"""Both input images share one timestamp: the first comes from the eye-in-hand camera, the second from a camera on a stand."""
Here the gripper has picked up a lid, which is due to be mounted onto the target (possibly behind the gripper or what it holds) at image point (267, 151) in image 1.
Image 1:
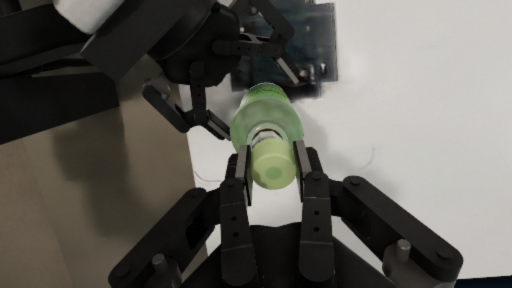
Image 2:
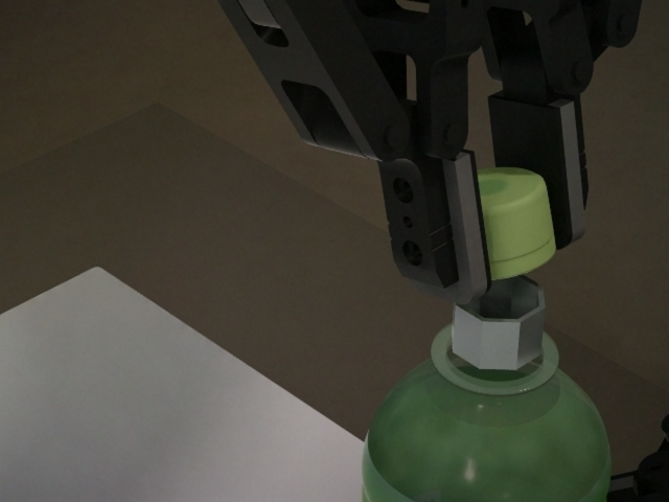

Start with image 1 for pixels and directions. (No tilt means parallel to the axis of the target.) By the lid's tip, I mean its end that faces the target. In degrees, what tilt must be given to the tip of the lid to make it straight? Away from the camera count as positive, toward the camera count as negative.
+16°

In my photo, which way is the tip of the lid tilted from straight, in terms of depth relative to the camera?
Toward the camera

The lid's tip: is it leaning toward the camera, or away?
toward

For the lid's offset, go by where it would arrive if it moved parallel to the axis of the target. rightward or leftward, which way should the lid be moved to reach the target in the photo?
leftward

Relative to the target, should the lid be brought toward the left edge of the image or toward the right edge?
It should be brought toward the left edge.
